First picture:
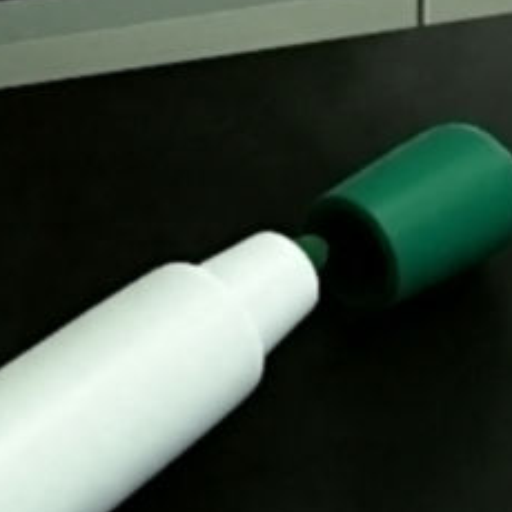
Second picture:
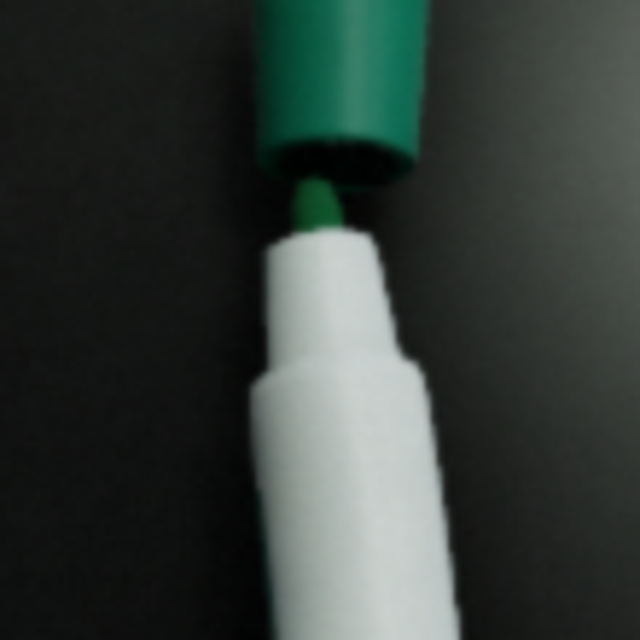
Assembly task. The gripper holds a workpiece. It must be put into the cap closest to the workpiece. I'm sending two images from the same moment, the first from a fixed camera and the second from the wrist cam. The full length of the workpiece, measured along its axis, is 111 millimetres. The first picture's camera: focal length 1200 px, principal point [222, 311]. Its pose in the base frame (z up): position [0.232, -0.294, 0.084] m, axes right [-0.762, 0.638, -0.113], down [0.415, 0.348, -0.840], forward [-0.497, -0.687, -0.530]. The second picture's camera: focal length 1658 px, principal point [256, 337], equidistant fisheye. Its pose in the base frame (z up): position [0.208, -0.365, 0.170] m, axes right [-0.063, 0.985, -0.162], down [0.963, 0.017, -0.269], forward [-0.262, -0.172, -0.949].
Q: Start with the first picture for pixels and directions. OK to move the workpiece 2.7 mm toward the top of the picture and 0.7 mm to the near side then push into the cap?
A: No. That move goes the wrong way. Tilt the workpiece's back end 6 degrees toward the top of the picture and 8 degrees to the far side, pivoting on its leading end. Move the workpiece 2.7 mm toward the bottom of the picture and 0.7 mm to the near side. Then guide it straight in.
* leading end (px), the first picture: [318, 246]
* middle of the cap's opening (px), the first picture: [347, 256]
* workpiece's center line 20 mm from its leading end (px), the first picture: [210, 325]
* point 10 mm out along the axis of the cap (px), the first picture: [287, 290]
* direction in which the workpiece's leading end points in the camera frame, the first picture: [0.65, -0.47, 0.60]
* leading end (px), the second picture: [312, 183]
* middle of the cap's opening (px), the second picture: [336, 166]
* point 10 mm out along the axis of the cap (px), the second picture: [331, 258]
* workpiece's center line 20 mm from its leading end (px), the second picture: [334, 370]
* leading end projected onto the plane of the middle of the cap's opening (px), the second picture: [313, 160]
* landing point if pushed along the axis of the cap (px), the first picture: [333, 238]

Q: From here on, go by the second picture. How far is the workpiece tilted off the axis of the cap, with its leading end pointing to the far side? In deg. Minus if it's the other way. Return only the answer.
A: 2

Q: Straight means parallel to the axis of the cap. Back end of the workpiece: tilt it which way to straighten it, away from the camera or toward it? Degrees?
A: Away from the camera, 2°
